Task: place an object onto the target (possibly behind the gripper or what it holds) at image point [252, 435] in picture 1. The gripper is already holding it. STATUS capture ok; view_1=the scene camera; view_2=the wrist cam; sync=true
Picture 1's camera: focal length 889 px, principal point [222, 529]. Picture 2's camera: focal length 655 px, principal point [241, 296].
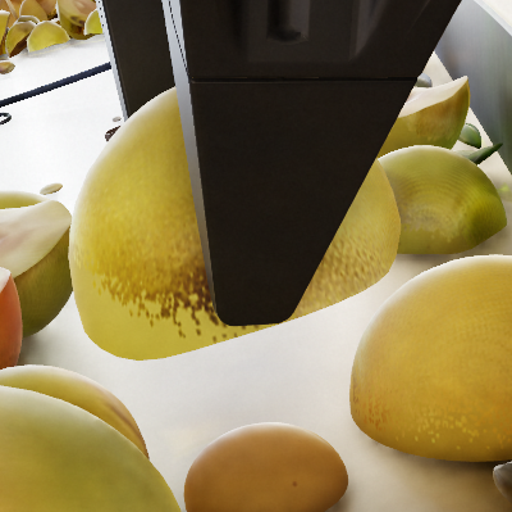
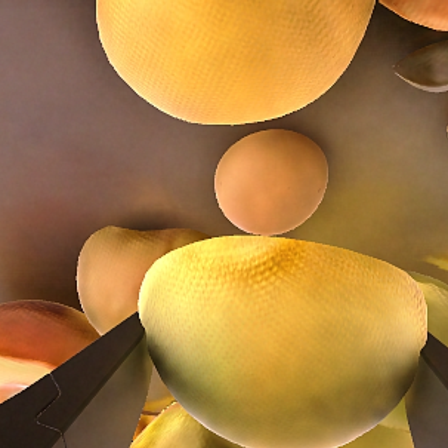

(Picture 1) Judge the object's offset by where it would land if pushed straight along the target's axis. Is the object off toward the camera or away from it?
toward
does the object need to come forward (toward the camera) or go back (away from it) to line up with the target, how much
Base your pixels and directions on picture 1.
back, 2.7 mm
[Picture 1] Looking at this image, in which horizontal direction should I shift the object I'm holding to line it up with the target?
To the left.
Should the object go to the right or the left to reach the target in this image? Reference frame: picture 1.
The left
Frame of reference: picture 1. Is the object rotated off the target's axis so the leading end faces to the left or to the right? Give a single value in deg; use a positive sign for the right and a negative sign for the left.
+4.0
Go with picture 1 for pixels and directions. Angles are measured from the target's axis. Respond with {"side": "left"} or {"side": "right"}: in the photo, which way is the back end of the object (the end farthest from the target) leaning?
{"side": "left"}
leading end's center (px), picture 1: [236, 275]
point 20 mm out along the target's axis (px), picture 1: [232, 343]
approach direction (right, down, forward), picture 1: [0.21, 0.80, 0.56]
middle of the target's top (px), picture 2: [269, 215]
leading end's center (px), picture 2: [279, 312]
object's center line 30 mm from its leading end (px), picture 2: [274, 438]
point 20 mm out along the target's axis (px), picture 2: [267, 274]
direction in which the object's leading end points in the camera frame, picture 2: [0.07, -0.83, 0.55]
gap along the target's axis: 33.3 mm
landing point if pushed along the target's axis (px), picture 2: [282, 208]
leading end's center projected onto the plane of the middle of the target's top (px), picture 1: [269, 437]
